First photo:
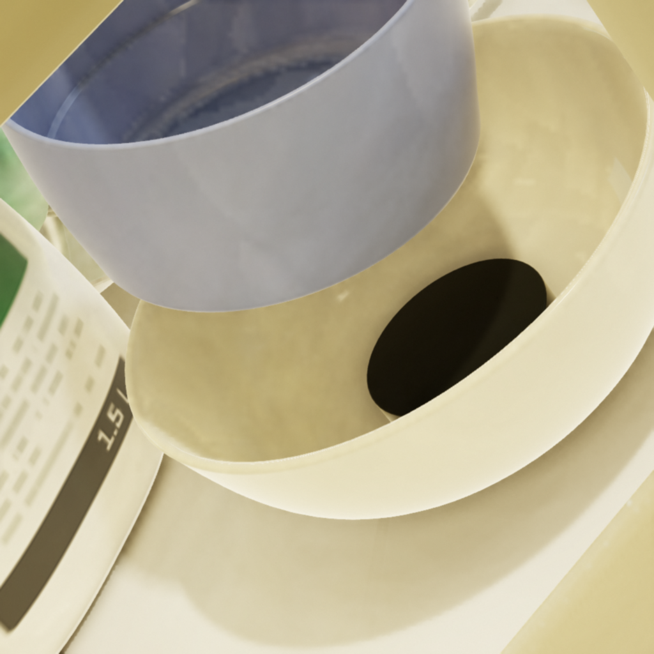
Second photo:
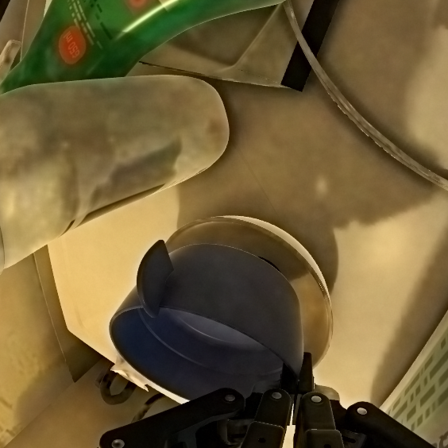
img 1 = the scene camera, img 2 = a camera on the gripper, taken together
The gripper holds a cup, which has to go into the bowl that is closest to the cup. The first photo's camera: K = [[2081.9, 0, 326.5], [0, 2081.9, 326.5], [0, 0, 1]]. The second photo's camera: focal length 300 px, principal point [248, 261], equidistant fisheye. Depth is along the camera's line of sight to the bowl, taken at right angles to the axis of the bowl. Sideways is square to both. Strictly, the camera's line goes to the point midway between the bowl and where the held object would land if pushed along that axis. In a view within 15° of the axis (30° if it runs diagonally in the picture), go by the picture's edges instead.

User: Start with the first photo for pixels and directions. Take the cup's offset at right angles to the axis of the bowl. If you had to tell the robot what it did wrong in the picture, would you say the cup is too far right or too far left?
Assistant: I'd say it's too far left.
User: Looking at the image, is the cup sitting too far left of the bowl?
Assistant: Yes
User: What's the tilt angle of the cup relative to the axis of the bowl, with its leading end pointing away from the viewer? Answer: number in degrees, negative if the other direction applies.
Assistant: +8
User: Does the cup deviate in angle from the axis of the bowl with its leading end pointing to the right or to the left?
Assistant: left
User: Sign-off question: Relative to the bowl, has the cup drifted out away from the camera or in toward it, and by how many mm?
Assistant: Out away from the camera, 19 mm
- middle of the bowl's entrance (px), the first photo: [376, 230]
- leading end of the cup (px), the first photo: [285, 177]
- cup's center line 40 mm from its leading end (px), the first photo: [228, 37]
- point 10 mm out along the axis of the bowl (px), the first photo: [352, 200]
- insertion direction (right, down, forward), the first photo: [0.55, 0.65, 0.53]
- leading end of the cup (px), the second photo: [225, 301]
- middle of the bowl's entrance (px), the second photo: [235, 313]
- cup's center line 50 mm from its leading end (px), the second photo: [199, 369]
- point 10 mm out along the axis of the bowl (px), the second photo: [229, 321]
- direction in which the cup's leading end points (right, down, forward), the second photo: [0.23, -0.64, 0.73]
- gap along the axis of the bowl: 1.5 cm
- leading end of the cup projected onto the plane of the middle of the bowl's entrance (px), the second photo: [235, 289]
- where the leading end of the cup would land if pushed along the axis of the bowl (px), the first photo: [320, 221]
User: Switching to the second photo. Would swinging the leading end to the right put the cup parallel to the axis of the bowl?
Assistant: yes
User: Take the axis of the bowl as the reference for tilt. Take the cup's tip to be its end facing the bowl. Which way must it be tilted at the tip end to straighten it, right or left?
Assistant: right
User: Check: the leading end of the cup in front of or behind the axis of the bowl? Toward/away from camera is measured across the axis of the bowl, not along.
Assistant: in front
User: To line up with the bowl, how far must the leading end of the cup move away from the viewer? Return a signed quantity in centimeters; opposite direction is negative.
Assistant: +1.8
